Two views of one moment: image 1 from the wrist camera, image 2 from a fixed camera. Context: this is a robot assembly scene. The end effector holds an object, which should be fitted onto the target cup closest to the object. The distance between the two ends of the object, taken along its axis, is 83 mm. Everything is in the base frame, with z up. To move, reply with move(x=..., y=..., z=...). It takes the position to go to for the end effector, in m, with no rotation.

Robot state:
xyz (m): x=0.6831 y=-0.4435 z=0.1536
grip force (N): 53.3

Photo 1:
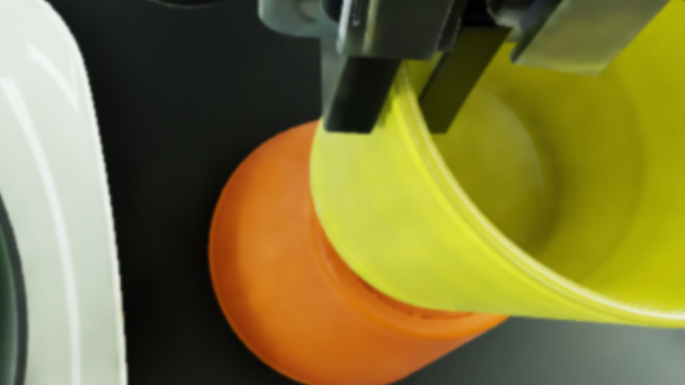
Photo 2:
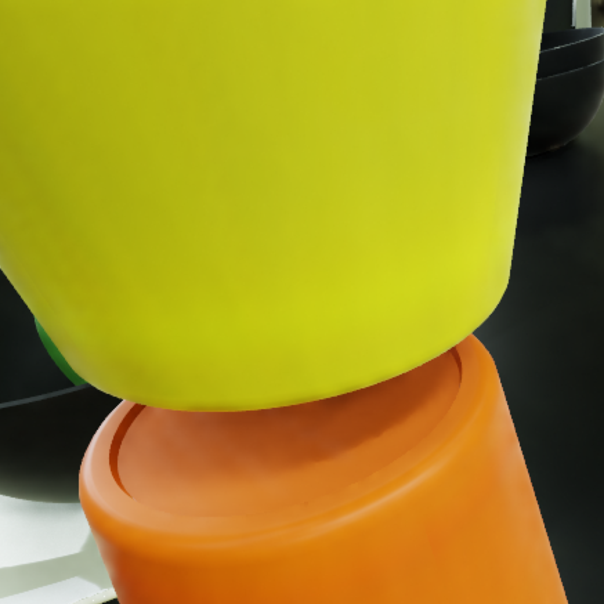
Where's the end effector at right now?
x=0.6831 y=-0.4435 z=0.1536

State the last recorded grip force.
53.3 N
